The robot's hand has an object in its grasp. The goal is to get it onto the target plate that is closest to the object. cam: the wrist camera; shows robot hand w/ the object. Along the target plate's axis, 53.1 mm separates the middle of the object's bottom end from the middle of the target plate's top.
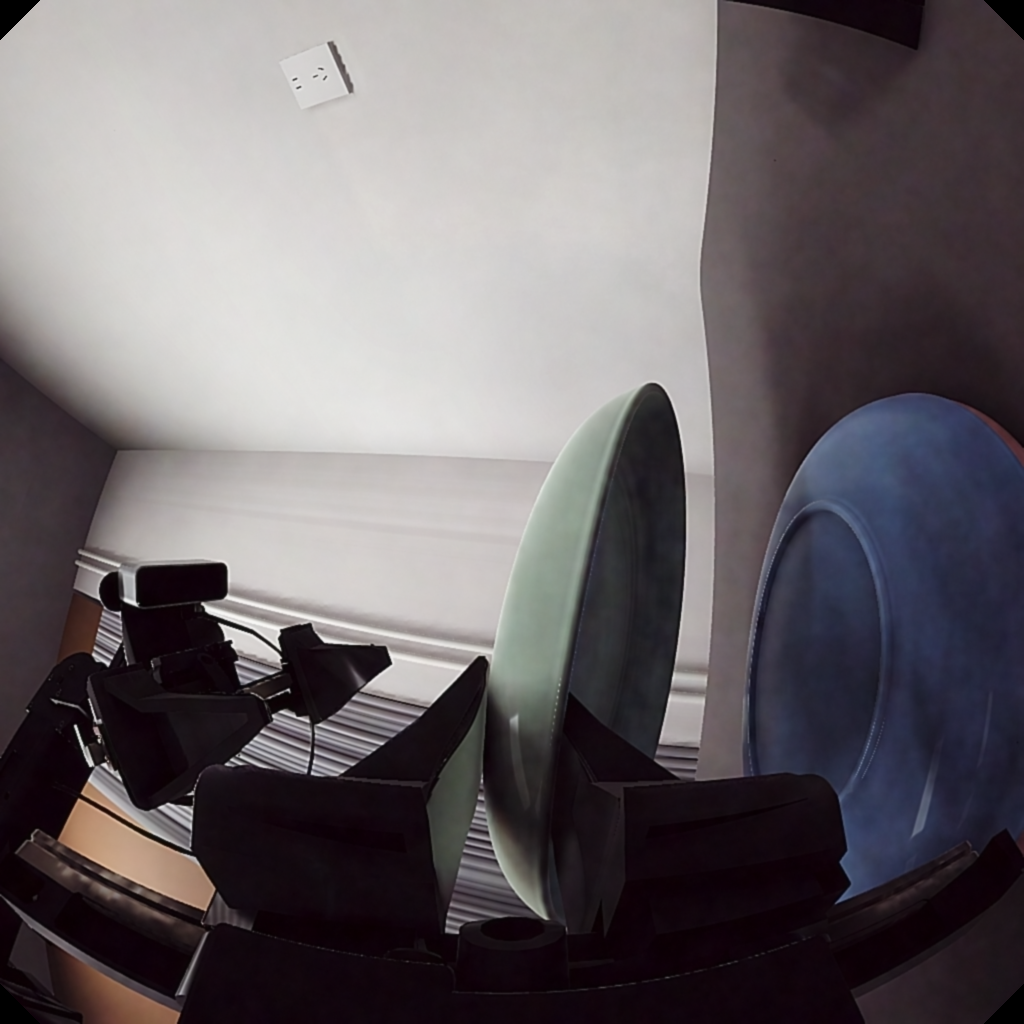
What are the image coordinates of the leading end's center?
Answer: (651, 661)
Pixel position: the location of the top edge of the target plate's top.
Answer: (799, 508)
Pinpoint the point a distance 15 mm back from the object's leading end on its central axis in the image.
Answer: (612, 656)
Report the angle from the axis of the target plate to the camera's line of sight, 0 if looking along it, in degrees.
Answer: 67
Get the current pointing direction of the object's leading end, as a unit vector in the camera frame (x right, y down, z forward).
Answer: [0.89, 0.06, -0.45]
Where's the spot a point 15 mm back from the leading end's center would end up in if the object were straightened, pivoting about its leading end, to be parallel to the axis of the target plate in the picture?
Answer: (611, 658)
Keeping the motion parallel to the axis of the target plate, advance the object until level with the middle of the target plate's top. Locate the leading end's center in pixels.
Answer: (784, 668)
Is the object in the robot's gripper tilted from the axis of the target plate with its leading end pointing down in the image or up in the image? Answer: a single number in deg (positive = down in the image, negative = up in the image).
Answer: 3
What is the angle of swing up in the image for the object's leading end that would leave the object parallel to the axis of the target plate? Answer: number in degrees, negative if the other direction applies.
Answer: 3
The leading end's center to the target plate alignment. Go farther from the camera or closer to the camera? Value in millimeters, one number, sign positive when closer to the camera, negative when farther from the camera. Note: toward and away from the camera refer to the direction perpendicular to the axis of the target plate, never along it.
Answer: 12.2
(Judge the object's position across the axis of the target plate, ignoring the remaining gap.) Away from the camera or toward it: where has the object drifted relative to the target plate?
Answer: Away from it
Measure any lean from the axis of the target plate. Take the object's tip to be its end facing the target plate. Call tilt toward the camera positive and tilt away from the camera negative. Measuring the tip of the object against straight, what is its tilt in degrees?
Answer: +14°
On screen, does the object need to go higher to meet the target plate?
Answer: Yes
